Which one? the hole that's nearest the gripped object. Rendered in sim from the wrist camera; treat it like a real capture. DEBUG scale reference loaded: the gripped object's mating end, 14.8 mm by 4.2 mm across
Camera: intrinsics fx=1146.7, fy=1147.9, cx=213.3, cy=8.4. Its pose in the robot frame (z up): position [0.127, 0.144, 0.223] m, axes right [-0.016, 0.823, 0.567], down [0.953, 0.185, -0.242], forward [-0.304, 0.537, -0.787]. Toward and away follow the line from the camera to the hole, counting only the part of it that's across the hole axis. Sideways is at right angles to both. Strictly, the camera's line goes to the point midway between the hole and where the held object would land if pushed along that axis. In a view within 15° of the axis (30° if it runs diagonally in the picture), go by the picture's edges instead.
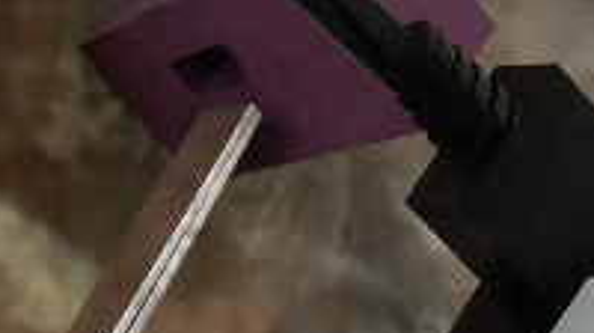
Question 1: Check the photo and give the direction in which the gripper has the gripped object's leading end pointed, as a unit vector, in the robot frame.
[-0.84, 0.55, -0.03]
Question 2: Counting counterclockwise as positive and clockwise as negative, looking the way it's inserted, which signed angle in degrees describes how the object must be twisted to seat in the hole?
10°
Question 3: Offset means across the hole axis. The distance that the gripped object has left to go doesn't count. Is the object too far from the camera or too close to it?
Too close to the camera, by 5 mm.
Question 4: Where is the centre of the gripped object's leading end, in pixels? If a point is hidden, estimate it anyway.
[232, 111]
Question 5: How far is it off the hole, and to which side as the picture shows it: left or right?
9 mm to the right
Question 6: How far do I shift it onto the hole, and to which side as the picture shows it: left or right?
9 mm to the left
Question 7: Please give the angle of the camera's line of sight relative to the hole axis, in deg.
57 deg
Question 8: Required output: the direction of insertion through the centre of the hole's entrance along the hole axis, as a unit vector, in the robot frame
[-0.76, 0.65, 0.00]
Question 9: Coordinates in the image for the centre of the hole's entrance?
[208, 70]
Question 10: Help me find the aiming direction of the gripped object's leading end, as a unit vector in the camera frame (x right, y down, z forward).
[0.45, -0.69, 0.57]
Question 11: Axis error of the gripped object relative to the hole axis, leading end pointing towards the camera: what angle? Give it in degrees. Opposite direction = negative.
1
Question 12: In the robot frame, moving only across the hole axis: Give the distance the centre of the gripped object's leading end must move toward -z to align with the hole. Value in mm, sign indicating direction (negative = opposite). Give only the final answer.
7
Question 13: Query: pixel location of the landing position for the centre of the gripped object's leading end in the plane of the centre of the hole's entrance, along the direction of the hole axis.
[250, 89]
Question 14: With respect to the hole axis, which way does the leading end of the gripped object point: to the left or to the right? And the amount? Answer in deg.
left, 7 deg
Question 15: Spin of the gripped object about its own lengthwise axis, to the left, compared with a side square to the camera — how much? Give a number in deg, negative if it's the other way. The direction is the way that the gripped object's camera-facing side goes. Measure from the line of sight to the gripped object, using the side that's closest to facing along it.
-33
